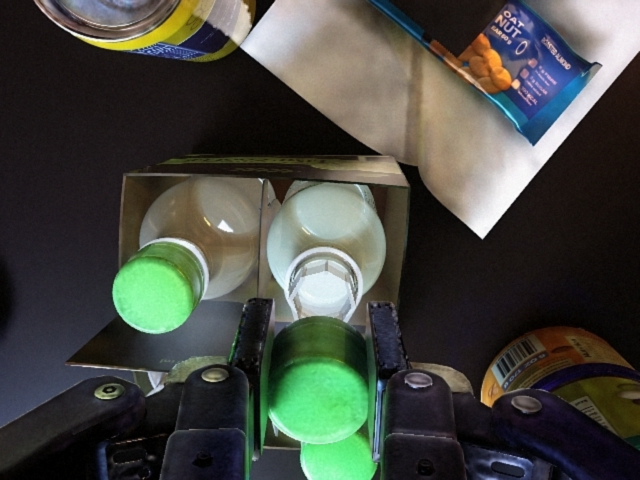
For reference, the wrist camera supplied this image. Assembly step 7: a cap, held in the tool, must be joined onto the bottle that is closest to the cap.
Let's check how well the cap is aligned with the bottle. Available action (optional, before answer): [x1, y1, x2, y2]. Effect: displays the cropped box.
[220, 200, 460, 440]
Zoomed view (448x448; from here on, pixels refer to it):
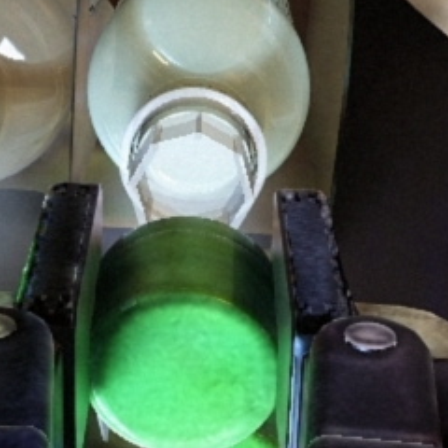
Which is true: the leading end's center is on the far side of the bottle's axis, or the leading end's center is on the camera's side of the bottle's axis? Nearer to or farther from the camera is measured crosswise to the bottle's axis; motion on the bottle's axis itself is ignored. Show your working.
Leading end at (185, 299), bottle at (190, 192)
Gap along the axis ≈ 36.8 mm
Pushed straight on, it lands at (192, 208)
Its miss has a component of 15.2 px away from the camera
Scale that way ≈ 5.8 px/mm
Offset = 15.2 / 5.8 = 2.6 mm
=> far side
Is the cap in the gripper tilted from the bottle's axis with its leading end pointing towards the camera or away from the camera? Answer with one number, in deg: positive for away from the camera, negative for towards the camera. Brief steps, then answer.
If it were straight, the cap would be seen about 24° from end-on
It's seen about 32° from end-on
Its back end leans 32 - 24 = 8° away from the camera, so its leading end points towards the camera
=> -8
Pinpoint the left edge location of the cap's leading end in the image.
(90, 293)
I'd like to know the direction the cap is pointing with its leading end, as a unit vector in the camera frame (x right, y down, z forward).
[0.02, -0.37, 0.93]
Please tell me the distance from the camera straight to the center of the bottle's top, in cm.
20.4 cm
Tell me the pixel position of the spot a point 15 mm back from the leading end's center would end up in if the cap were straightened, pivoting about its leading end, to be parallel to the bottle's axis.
(182, 349)
